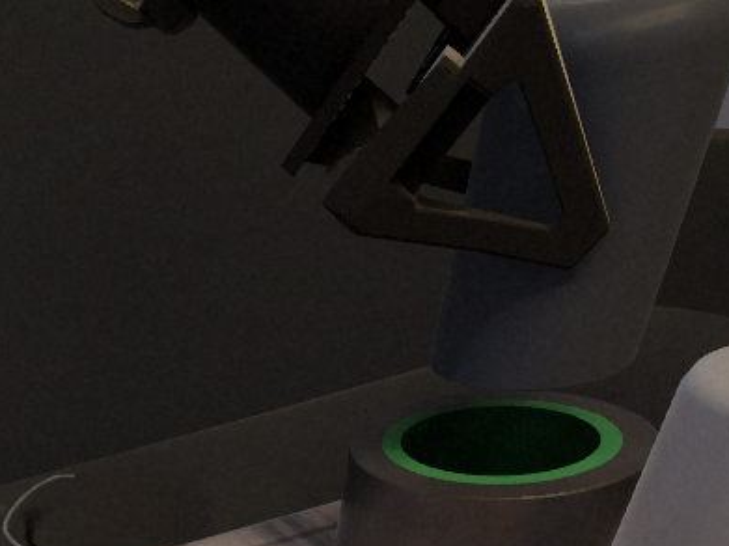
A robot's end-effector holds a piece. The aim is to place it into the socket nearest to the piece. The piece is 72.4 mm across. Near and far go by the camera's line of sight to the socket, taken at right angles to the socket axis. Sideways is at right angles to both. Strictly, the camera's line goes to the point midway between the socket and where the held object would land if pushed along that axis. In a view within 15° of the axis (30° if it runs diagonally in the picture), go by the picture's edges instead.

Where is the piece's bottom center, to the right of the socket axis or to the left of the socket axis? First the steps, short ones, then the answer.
Bottom at x=528, y=356, socket at x=497, y=438
Gap along the axis ≈ 30.8 mm
Pushed straight in, it lands at x=505, y=437
Its miss has a component of 8.1 px to the right
Scale that way ≈ 2.65 px/mm
Offset = 8.1 / 2.65 = 3.1 mm
So: Right

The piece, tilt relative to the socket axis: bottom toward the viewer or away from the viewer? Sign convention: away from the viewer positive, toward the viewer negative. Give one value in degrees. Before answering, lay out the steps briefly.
If it were straight, the piece would be seen about 73° from end-on
It's seen about 72° from end-on
Its top leans 73 - 72 = 1° toward the viewer, so its bottom points away from the viewer
So: +1
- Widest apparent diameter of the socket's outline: 200 px
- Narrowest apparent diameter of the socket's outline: 70 px
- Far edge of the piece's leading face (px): x=536, y=325
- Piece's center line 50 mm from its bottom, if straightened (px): x=571, y=200
